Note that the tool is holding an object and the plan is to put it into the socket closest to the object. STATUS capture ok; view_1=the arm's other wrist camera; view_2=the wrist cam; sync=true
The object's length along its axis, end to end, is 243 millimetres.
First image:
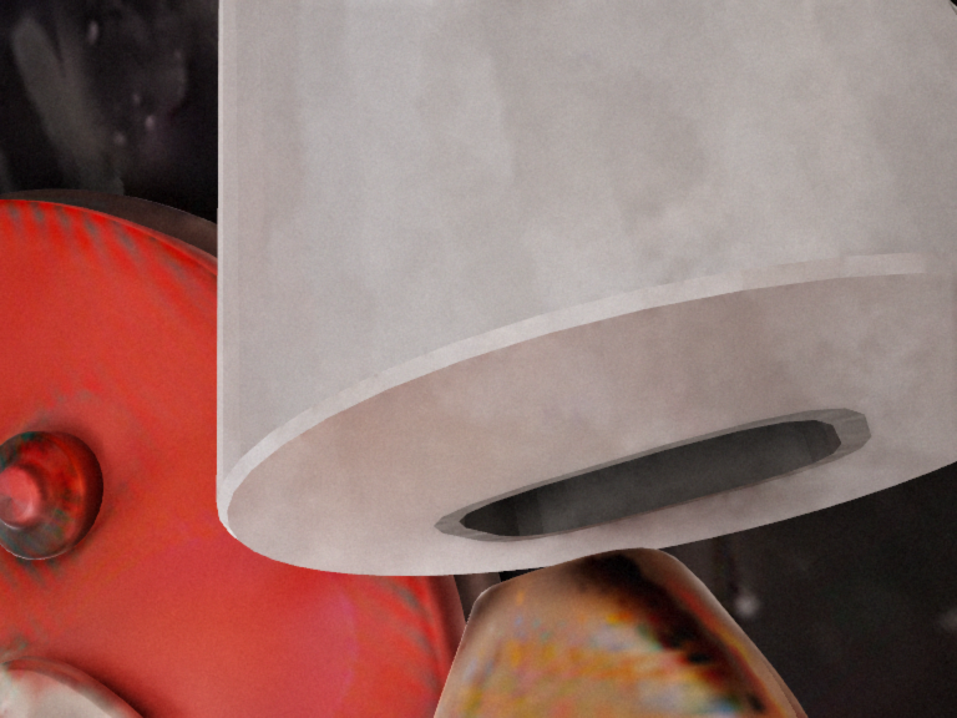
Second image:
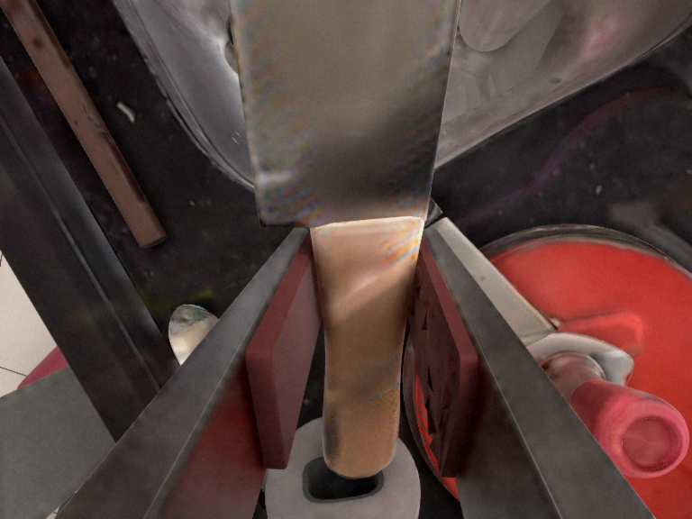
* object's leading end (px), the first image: (585, 582)
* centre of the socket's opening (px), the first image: (642, 488)
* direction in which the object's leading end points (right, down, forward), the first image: [-0.05, -0.78, 0.62]
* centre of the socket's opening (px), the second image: (342, 475)
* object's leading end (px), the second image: (358, 461)
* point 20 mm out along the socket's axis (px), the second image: (342, 441)
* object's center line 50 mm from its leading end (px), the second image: (359, 393)
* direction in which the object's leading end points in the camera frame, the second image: [0.02, 0.79, 0.61]
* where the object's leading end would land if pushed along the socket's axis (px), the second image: (358, 470)
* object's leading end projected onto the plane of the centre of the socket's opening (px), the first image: (571, 512)
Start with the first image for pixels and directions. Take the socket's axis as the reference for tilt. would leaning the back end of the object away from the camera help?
yes
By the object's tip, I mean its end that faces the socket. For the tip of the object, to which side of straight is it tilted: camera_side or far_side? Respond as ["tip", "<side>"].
["tip", "far_side"]
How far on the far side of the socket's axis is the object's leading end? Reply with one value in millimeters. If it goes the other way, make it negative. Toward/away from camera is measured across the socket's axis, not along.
3
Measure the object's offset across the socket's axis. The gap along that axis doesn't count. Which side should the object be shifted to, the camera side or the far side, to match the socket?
The camera side, 3 mm.
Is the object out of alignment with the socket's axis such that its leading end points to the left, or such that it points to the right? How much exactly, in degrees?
right, 2.3°
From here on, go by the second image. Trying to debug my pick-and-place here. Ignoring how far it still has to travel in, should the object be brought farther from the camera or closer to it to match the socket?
Closer
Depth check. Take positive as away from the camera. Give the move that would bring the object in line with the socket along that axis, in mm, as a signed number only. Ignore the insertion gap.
-2
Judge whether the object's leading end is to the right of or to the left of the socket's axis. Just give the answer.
right
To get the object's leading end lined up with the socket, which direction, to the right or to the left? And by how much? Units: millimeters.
left, 6 mm
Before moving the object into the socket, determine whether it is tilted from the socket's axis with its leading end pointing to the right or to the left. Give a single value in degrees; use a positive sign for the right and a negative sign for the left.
0.3
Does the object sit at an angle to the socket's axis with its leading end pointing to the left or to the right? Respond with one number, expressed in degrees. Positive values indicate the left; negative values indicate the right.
-0.3
